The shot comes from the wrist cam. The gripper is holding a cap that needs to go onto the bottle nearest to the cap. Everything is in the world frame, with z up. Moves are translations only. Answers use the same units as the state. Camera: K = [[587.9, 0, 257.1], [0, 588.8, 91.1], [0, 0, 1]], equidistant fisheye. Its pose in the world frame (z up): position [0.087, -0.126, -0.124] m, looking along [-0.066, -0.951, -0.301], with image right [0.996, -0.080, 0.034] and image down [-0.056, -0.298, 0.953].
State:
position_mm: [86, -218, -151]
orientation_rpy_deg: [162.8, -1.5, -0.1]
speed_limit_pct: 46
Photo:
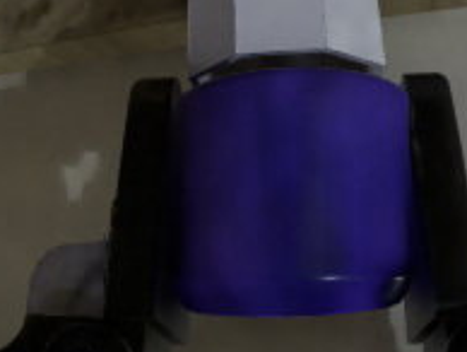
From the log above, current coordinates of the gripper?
[86, -218, -151]
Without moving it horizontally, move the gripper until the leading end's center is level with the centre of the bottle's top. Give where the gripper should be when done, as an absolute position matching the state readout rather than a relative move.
[86, -218, -154]
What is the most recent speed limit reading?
46%
